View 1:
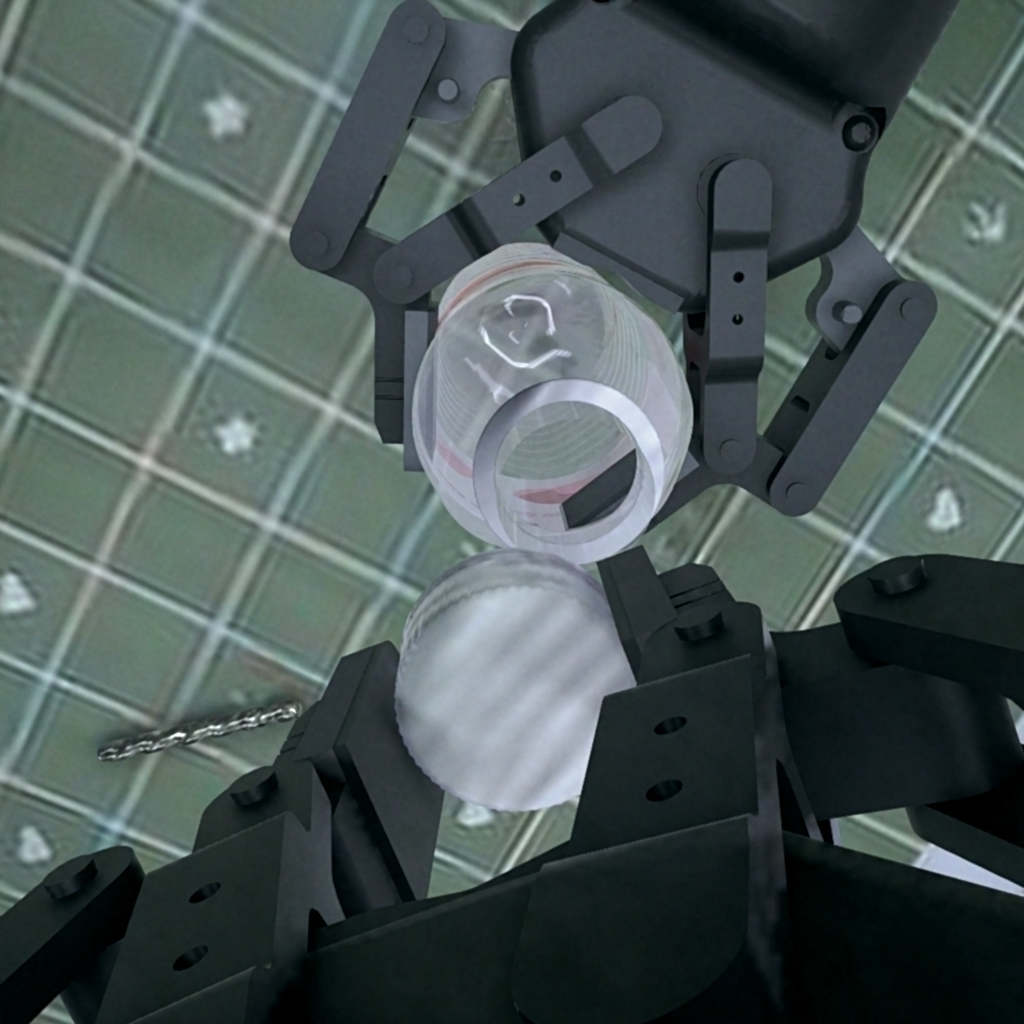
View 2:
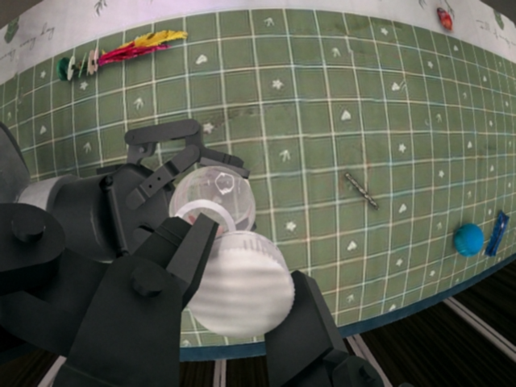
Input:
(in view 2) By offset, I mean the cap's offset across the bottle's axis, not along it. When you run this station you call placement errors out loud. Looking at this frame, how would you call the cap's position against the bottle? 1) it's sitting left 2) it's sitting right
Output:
2
